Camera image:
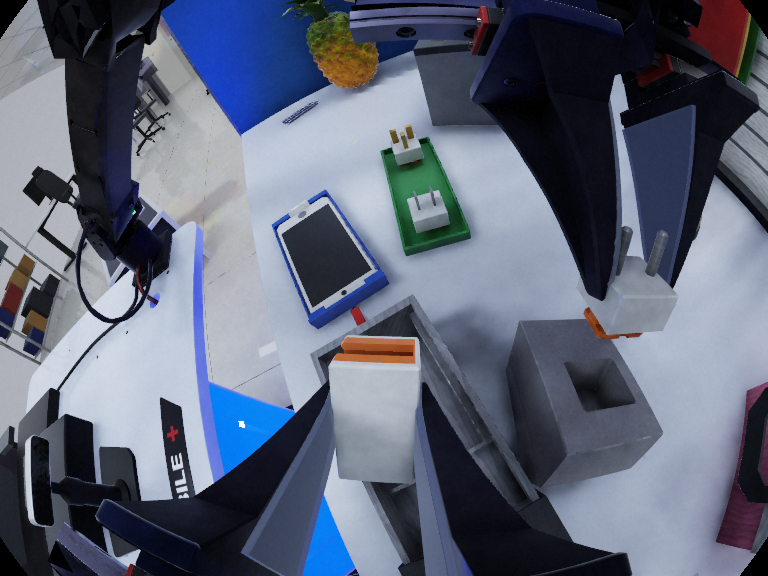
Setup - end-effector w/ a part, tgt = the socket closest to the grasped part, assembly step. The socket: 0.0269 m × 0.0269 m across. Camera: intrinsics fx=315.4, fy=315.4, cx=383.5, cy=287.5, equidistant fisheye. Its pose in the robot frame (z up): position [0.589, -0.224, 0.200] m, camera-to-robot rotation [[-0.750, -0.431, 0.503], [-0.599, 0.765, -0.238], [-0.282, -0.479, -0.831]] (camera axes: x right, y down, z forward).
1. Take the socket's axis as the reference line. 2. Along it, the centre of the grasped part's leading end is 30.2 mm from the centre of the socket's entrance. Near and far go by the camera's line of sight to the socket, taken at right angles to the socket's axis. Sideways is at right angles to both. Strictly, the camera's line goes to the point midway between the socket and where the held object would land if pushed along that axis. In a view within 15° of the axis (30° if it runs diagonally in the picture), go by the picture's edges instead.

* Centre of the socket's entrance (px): [600, 382]
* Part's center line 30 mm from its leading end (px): [641, 247]
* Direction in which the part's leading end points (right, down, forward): [0.05, 0.84, 0.55]
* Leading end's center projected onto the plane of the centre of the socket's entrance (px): [585, 383]
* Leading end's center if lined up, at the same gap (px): [628, 324]
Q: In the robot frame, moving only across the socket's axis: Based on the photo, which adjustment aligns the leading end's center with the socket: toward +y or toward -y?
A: -y
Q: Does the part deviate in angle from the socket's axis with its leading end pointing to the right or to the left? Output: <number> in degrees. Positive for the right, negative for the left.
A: -1
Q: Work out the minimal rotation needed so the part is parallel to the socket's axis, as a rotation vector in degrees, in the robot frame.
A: [1, 1, 0]
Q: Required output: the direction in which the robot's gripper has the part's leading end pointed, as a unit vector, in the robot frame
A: [-0.12, 0.48, -0.87]
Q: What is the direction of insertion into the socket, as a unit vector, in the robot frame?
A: [-0.14, 0.49, -0.86]
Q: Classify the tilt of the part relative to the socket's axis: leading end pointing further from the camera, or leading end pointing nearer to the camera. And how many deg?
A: Further, 1°
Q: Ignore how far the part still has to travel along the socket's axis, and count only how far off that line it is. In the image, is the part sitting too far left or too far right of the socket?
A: Left
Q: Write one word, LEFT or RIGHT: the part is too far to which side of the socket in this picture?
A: LEFT
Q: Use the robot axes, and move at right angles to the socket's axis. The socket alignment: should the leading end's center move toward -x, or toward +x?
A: -x
